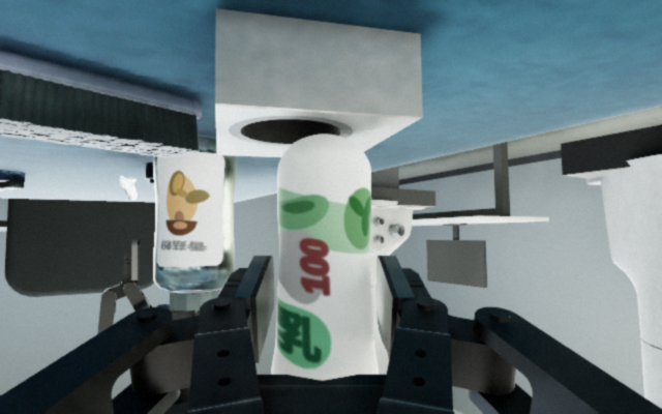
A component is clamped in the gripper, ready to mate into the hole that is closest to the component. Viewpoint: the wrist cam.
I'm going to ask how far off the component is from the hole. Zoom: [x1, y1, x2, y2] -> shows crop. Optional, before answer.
[80, 0, 490, 410]
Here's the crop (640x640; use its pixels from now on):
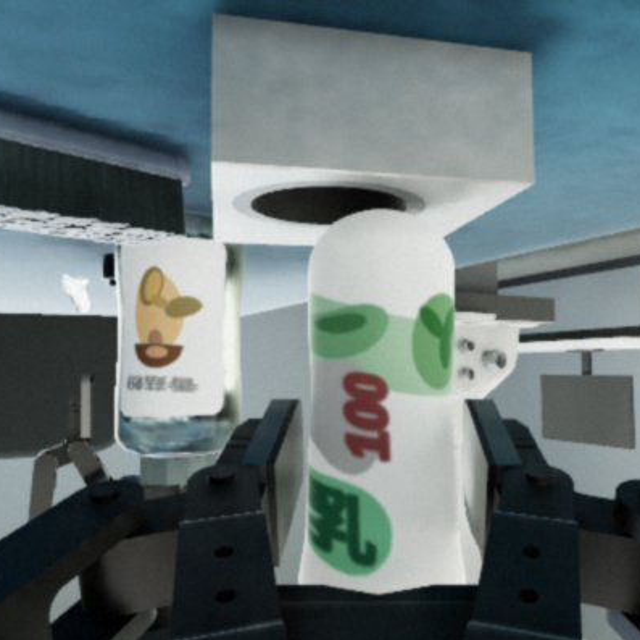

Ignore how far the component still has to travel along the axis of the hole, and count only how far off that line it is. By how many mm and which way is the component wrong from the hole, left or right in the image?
13.1 mm right

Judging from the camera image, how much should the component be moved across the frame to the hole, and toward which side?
13.1 mm toward the left

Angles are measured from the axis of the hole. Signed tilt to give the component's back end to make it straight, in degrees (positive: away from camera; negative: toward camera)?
+13°

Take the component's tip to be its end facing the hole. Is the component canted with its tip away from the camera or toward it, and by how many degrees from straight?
Tip away from the camera, 13°

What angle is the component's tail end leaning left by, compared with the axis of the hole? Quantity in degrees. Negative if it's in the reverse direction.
1

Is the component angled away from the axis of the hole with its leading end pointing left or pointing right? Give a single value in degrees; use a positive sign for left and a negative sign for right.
-1

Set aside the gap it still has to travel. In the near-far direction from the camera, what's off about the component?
It's too near the camera.

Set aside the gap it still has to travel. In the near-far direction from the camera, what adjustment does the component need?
Move it farther from the camera.
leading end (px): (381, 224)
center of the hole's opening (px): (330, 207)
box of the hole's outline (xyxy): [250, 186, 408, 224]
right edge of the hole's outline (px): (407, 207)
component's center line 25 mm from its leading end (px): (381, 318)
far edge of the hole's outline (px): (333, 224)
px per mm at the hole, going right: 3.8
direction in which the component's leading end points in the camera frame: [-0.01, -0.96, 0.29]
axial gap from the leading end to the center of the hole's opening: 5.4 mm
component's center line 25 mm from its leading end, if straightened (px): (382, 322)
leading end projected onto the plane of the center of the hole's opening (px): (381, 203)
